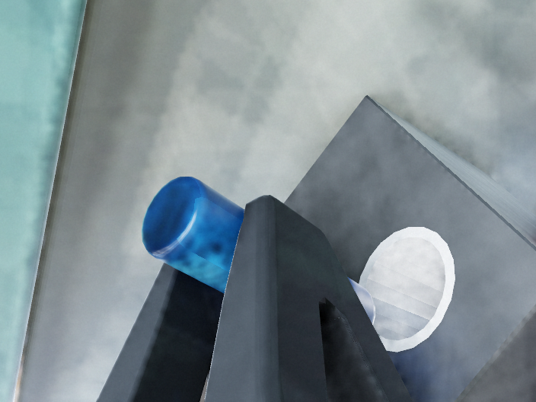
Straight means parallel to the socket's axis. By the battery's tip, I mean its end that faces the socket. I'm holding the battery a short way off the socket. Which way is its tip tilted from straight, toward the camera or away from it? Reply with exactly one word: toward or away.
away

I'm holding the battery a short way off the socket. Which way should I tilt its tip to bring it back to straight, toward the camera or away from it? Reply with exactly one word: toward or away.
toward

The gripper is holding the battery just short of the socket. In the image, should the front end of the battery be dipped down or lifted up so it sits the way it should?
up

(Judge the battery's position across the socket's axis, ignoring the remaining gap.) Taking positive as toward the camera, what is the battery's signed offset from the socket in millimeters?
-6 mm

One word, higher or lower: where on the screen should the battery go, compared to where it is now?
higher

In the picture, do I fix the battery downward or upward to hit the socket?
Fix it upward in the picture.

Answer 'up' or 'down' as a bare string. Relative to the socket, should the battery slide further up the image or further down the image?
up
